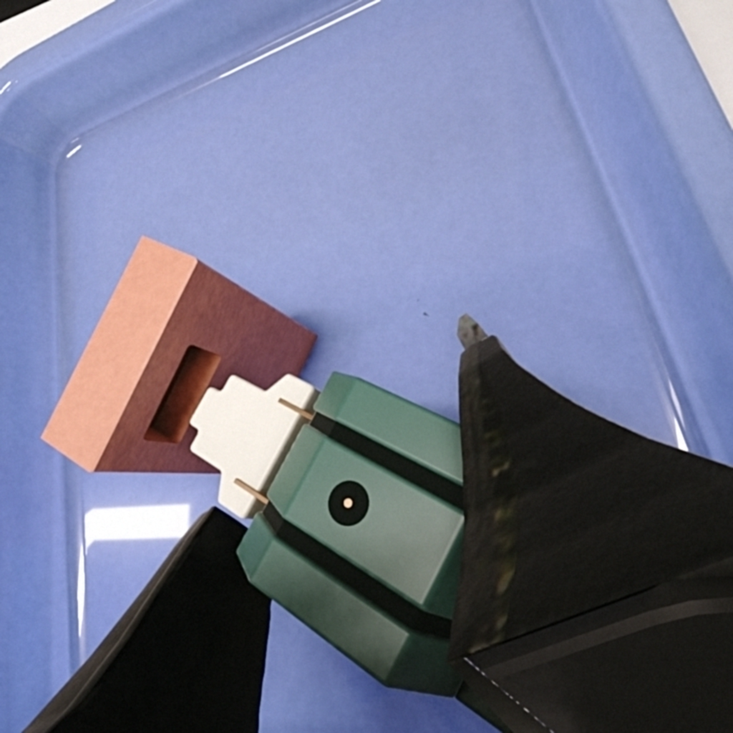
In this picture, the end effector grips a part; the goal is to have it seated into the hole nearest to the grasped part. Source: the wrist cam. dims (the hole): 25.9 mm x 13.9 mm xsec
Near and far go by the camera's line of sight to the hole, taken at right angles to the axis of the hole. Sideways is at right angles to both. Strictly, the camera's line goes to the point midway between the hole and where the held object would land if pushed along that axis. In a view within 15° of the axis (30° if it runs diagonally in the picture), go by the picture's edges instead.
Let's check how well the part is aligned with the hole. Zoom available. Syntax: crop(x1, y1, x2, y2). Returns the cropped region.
crop(130, 160, 510, 540)
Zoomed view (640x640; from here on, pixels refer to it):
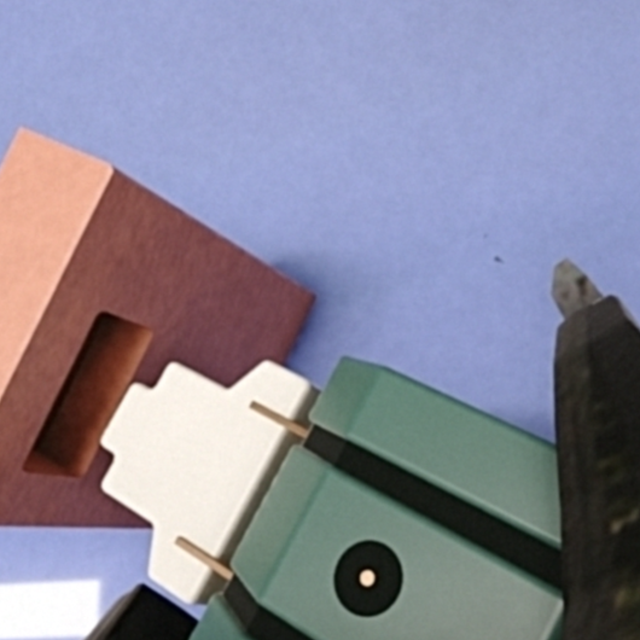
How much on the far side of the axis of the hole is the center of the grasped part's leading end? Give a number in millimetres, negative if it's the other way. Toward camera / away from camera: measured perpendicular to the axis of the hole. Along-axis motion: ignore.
-2.5
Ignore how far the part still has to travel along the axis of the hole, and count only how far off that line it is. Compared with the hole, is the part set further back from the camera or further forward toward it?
Further forward
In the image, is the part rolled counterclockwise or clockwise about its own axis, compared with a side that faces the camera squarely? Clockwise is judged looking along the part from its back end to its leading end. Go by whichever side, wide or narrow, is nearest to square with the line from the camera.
Counterclockwise
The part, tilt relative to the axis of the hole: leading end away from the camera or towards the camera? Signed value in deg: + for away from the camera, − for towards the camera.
4.5
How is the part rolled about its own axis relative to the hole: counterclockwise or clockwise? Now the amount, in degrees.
Clockwise, 5.1 degrees
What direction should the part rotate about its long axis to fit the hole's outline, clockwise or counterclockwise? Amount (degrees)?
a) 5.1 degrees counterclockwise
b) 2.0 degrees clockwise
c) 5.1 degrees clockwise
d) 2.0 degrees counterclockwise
a
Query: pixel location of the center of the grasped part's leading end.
(131, 417)
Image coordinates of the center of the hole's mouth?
(90, 397)
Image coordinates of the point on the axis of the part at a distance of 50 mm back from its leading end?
(417, 586)
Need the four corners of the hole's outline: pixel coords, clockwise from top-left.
(99, 309), (155, 330), (82, 478), (19, 471)
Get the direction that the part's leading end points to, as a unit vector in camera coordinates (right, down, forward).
[-0.82, -0.36, 0.45]
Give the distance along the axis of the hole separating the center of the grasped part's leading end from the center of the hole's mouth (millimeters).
10.0 mm
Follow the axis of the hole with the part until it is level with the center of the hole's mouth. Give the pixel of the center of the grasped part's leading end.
(82, 390)
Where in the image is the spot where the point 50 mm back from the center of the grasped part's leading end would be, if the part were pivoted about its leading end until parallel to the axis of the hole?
(428, 584)
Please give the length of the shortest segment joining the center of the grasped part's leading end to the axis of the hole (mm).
2.5 mm
